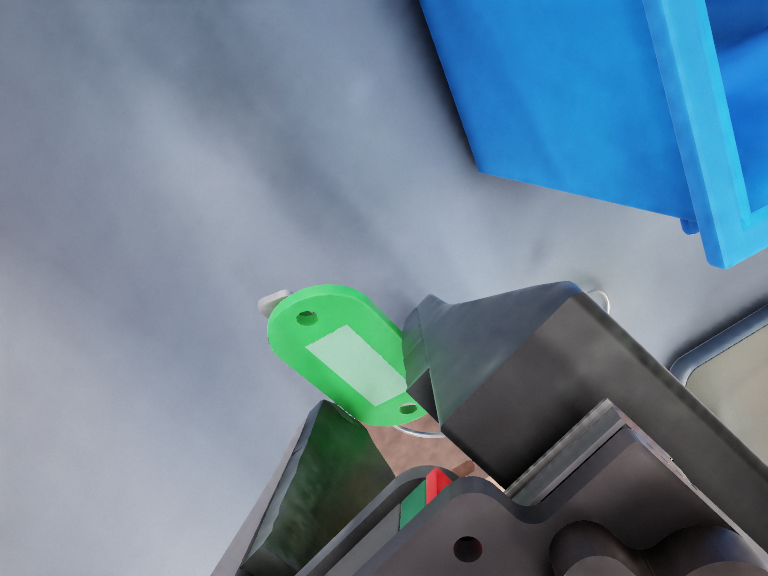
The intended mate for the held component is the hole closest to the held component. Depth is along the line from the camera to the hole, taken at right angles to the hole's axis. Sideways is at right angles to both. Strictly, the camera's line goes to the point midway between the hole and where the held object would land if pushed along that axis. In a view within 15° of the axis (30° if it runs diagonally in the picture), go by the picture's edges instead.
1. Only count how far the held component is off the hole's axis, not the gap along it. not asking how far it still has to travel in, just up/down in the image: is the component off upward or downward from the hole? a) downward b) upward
b
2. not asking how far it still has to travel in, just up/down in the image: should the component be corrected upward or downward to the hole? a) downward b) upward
a
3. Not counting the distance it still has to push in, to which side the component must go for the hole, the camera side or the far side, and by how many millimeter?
To the far side, 2.6 mm.
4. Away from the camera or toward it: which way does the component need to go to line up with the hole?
away
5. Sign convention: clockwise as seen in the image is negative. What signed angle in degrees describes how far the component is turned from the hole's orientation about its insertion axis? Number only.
-24
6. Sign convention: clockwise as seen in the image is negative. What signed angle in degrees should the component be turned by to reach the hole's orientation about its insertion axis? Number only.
24
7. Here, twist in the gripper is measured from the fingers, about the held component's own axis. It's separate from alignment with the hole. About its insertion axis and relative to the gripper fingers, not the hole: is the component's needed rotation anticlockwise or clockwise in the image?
anticlockwise
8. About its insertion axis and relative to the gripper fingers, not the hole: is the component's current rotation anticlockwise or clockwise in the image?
clockwise
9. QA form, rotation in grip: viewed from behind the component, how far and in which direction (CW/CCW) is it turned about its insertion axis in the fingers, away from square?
35° CW
